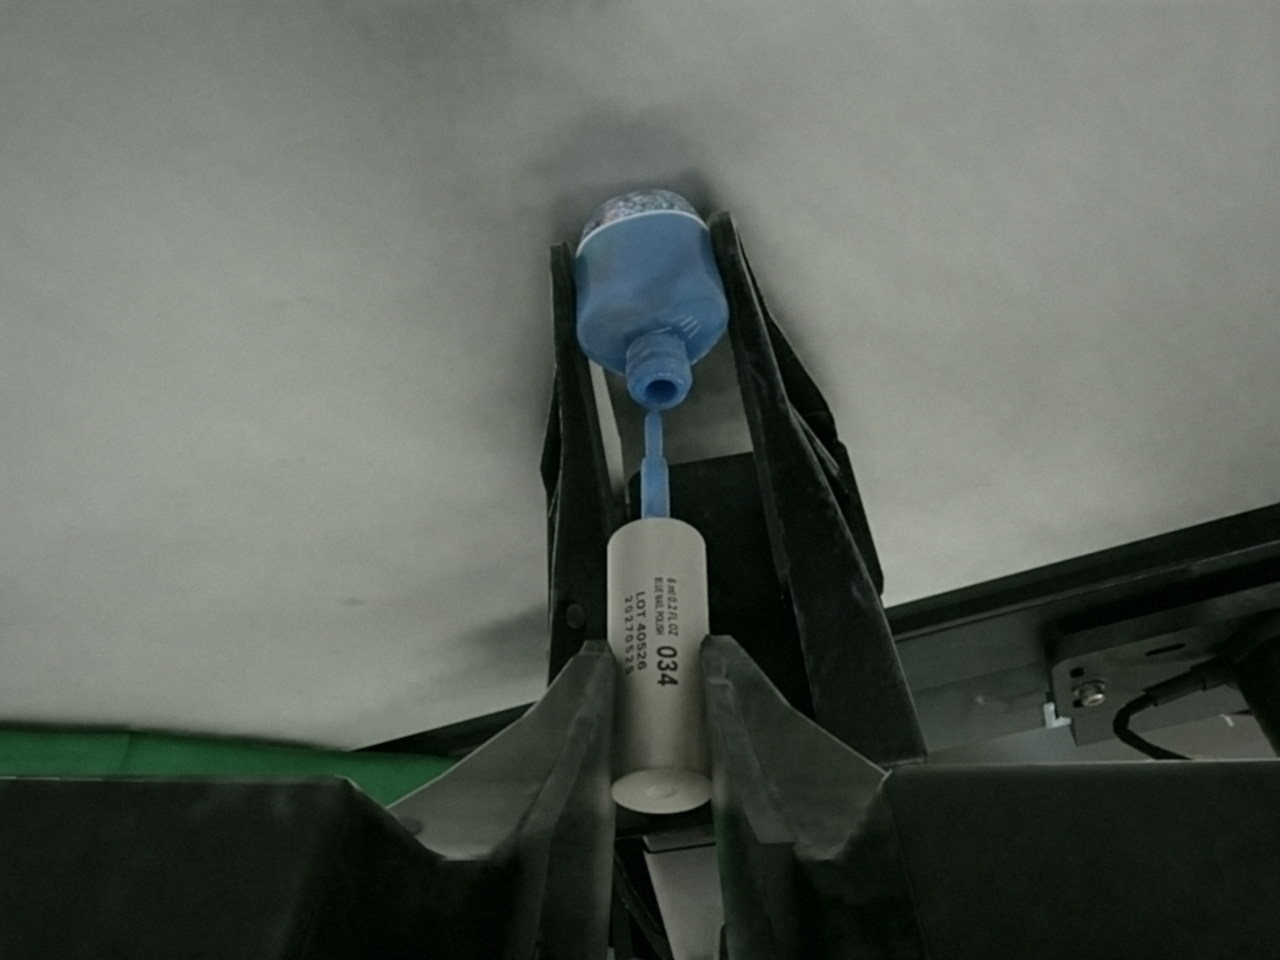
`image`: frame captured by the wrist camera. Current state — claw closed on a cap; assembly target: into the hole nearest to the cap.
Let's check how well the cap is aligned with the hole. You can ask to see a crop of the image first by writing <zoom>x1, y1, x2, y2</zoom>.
<zoom>530, 340, 760, 570</zoom>
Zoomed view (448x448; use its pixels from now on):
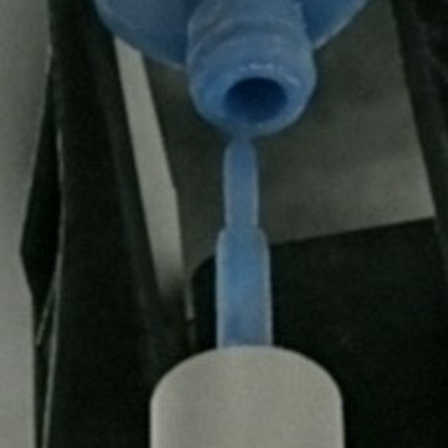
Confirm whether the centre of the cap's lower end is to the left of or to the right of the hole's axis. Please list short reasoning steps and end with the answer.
Leading end at (239, 142), hole at (255, 100)
Gap along the axis ≈ 1.5 mm
Pushed straight in, it lands at (238, 131)
Its miss has a component of 20.5 px to the left
Scale that way ≈ 9.9 px/mm
Offset = 20.5 / 9.9 = 2.1 mm
Final answer: left
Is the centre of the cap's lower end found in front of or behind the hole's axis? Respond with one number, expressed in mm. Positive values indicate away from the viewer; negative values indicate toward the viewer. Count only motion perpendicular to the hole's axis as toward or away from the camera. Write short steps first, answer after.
Leading end at (239, 142), hole at (255, 100)
Gap along the axis ≈ 1.5 mm
Pushed straight in, it lands at (238, 131)
Its miss has a component of 28.1 px away from the viewer
Scale that way ≈ 6.84 px/mm
Offset = 28.1 / 6.84 = 4.1 mm
Final answer: 4.1
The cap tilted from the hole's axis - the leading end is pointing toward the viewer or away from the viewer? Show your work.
If it were straight, the cap would be seen about 47° from end-on
It's seen about 43° from end-on
Its rear end leans 47 - 43 = 4° toward the viewer, so its leading end points away from the viewer
Final answer: away
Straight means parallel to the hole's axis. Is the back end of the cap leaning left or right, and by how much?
Left, 4°
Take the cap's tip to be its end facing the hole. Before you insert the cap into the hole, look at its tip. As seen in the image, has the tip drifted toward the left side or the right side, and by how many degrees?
The right side, 4 degrees
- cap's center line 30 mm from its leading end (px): (245, 369)
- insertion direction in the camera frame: [-0.09, -0.78, 0.62]
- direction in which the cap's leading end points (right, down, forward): [-0.01, -0.73, 0.68]
